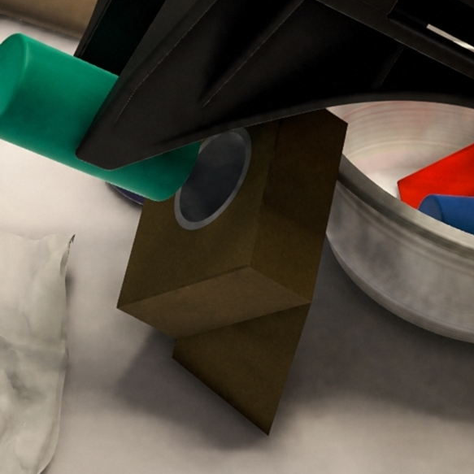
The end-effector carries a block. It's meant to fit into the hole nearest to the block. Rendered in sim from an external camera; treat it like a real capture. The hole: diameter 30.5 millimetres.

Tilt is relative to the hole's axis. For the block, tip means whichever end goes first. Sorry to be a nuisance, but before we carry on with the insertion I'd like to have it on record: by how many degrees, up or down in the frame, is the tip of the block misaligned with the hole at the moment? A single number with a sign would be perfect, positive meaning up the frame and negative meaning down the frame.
+7°
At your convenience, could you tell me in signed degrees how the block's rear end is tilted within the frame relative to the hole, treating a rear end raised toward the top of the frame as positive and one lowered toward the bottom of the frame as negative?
-7°
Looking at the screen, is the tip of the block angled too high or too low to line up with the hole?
Too high
